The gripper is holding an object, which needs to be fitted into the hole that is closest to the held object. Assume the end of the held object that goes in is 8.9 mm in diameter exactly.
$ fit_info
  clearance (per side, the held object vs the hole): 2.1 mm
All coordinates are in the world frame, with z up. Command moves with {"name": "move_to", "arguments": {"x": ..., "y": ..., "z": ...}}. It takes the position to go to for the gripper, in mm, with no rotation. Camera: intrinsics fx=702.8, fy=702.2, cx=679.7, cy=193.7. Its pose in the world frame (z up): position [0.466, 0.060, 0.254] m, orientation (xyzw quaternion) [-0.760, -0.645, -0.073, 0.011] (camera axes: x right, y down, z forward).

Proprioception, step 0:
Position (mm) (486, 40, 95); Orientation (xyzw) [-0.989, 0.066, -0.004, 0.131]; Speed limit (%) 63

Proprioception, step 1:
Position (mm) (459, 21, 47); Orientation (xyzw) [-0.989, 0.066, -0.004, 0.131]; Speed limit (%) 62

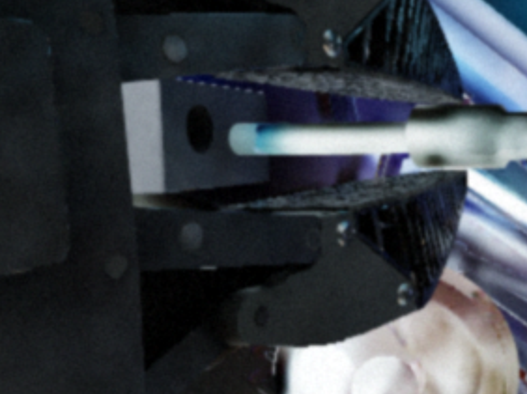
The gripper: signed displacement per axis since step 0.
(-27, -19, -48)
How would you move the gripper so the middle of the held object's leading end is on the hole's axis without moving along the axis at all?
{"name": "move_to", "arguments": {"x": 456, "y": 21, "z": 58}}
